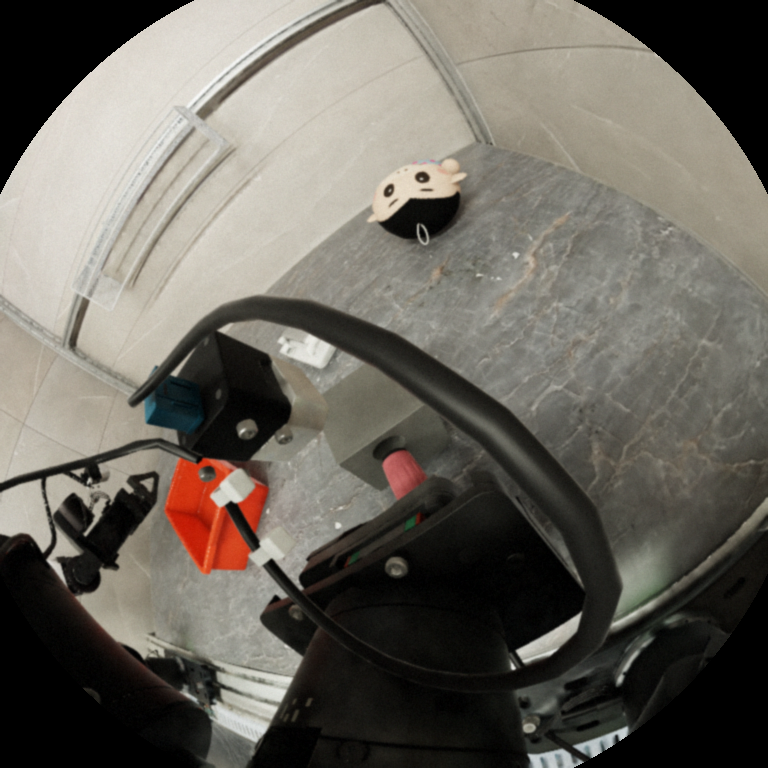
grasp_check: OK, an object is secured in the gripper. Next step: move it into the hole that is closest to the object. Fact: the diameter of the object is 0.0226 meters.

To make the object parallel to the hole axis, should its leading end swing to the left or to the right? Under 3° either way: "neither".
neither
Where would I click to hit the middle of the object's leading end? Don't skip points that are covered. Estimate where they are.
(393, 454)
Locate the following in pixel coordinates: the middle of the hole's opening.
(389, 448)
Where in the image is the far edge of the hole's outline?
(393, 455)
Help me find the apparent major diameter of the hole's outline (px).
36
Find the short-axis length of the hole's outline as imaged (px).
19
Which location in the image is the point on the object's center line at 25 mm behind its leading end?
(410, 485)
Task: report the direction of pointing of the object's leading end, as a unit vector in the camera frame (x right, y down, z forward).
[-0.40, -0.62, 0.68]
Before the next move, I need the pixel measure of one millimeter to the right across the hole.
1.5
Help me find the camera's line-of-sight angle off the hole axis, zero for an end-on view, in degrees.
58
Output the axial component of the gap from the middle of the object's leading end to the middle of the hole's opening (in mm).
5.9
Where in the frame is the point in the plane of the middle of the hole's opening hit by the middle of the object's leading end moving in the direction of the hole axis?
(389, 448)
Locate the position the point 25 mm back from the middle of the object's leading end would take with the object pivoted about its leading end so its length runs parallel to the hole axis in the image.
(411, 484)
